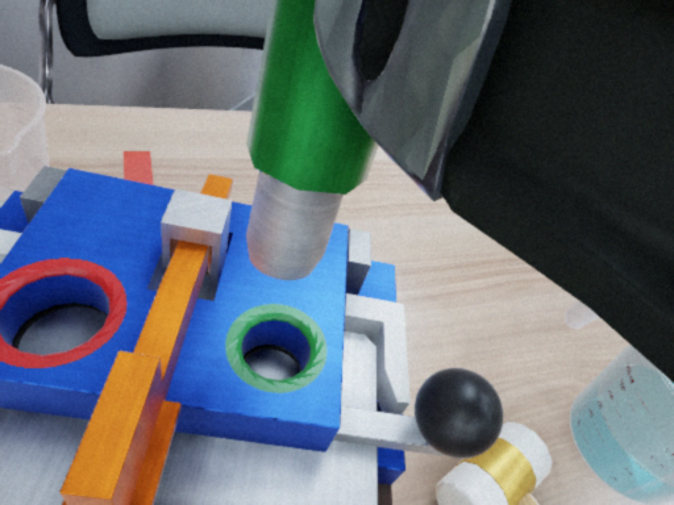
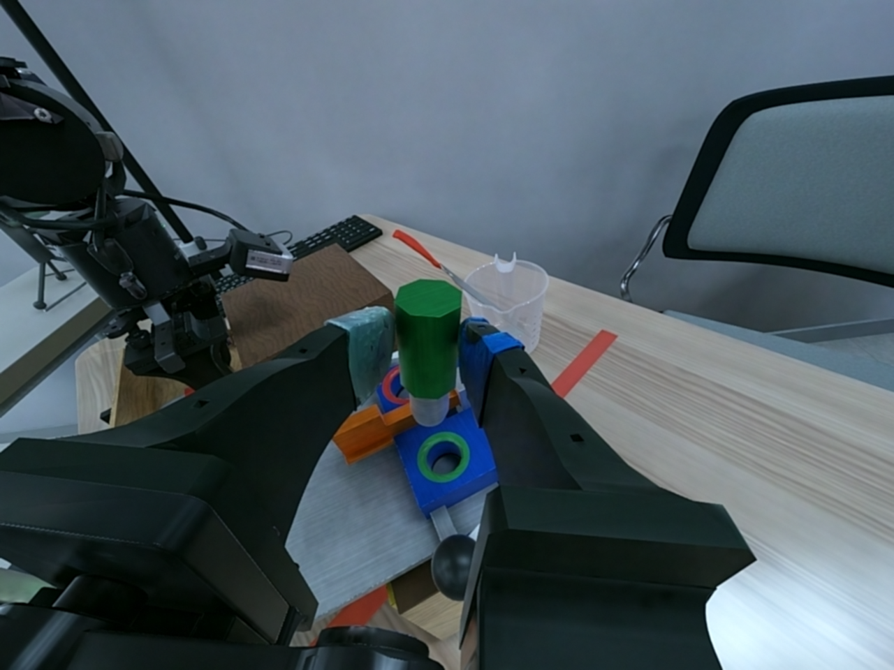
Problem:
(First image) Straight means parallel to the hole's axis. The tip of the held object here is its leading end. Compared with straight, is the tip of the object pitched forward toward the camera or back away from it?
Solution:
The tip is pitched forward toward the camera.
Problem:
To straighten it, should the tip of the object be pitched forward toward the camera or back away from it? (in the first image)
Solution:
The tip should be pitched back away from the camera.
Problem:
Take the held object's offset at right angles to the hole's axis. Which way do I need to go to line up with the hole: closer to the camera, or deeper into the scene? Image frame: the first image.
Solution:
Closer to the camera.
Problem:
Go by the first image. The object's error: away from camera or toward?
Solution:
Away from the camera.
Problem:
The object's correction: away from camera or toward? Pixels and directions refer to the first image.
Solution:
Toward the camera.
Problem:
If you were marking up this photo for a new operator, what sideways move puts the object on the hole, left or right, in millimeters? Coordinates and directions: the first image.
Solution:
Right, 4.0 mm
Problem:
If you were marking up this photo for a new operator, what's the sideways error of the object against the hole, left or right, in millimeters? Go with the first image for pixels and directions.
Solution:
Left, 4.0 mm
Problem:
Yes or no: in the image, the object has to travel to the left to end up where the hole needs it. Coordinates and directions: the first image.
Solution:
No
